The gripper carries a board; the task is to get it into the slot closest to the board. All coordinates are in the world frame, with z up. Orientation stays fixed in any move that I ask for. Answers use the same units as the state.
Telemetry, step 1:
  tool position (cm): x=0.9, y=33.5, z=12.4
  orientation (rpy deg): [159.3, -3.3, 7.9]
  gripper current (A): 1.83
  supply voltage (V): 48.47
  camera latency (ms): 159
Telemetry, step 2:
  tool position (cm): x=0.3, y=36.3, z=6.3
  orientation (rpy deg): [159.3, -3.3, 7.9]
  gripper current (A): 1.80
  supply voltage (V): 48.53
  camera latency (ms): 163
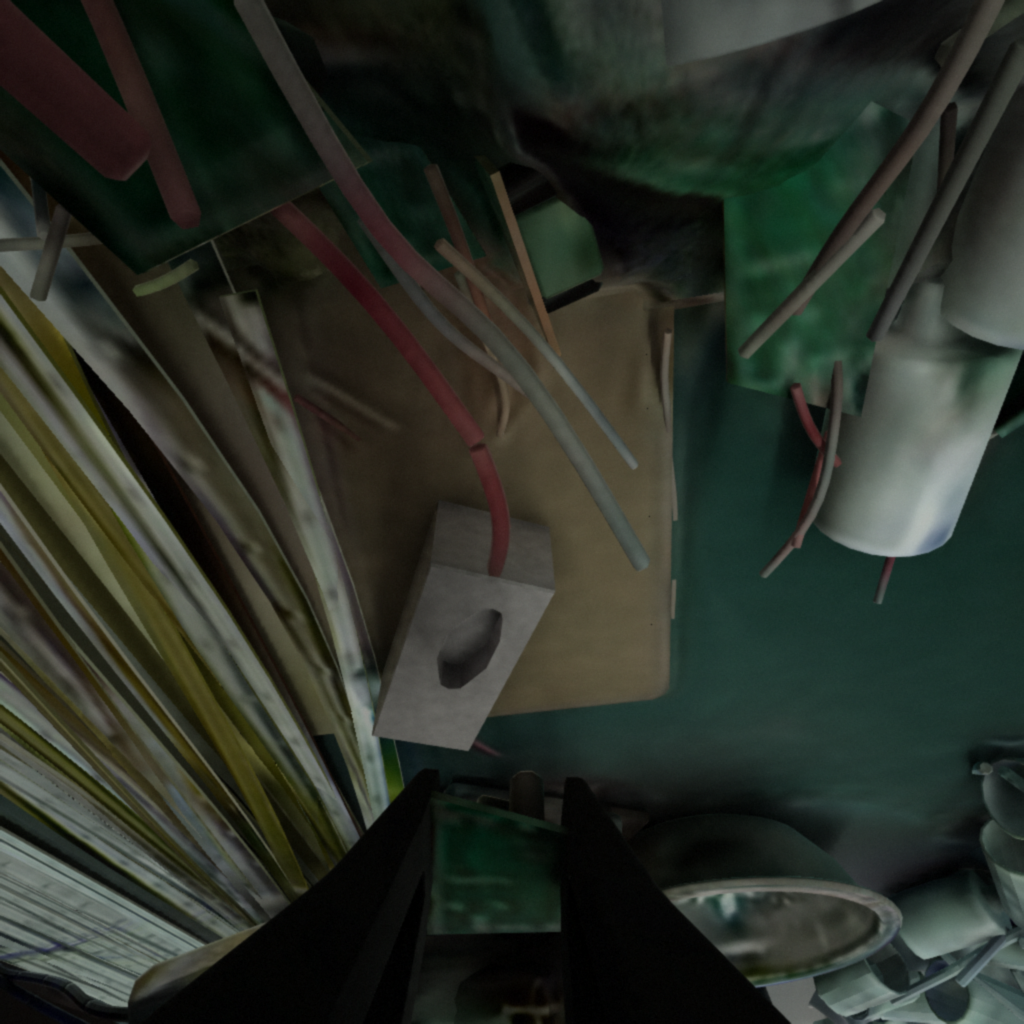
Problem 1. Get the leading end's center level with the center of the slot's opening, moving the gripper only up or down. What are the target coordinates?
x=0.3, y=36.3, z=2.5

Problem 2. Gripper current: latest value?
1.80 A

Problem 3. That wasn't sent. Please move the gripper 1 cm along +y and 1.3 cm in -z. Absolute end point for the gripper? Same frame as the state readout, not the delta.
x=0.3, y=37.3, z=5.0
